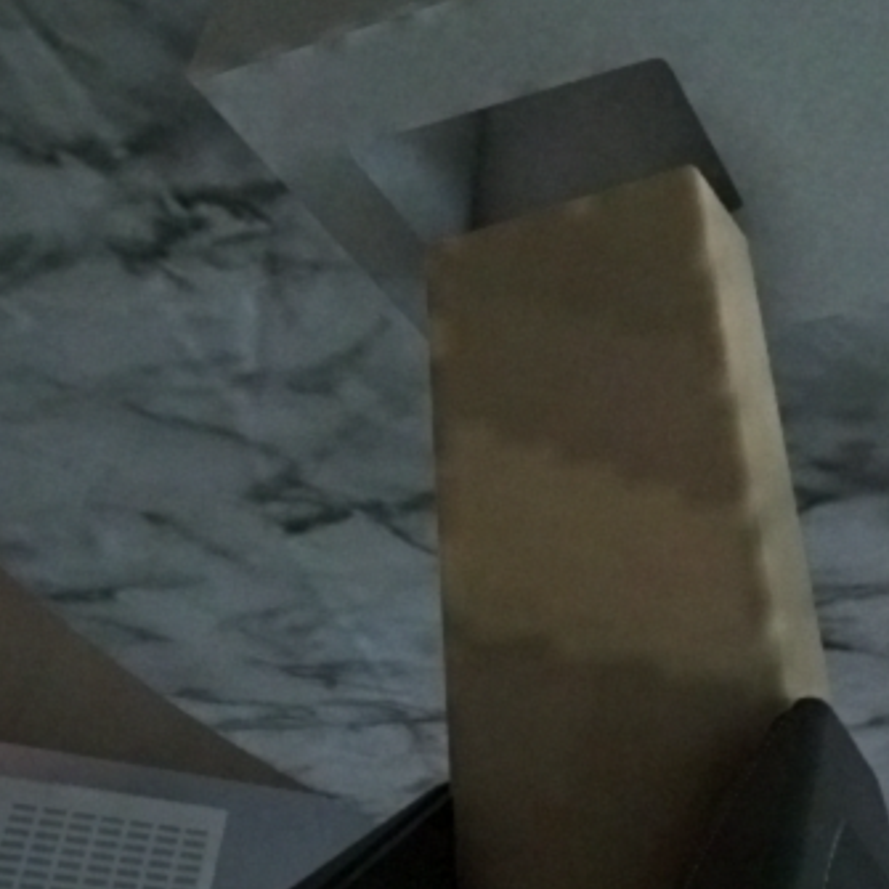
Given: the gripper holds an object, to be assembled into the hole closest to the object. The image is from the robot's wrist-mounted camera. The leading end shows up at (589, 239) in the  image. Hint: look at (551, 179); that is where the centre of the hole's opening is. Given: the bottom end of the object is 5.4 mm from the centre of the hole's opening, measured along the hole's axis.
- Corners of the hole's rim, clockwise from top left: (345, 148), (663, 54), (746, 207), (458, 282)
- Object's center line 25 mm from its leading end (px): (621, 512)
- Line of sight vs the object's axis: 60.5 deg
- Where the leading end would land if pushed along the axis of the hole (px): (592, 194)
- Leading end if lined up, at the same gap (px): (547, 224)
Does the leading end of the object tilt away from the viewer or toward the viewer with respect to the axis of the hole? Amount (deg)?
10.6 deg toward
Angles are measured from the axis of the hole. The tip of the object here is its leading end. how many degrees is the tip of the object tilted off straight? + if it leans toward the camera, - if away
+10.6°
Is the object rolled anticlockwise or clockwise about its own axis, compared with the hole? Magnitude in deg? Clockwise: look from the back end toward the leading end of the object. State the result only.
1.4 deg clockwise
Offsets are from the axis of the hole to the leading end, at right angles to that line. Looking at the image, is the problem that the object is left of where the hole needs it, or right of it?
It's right of it.
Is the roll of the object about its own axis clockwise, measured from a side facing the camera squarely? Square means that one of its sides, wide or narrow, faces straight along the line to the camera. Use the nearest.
No
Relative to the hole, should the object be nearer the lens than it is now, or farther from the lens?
Nearer
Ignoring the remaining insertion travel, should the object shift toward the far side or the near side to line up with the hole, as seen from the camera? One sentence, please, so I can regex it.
It should shift toward the near side.
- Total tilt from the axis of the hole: 14.3 deg
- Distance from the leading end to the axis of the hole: 4.1 mm
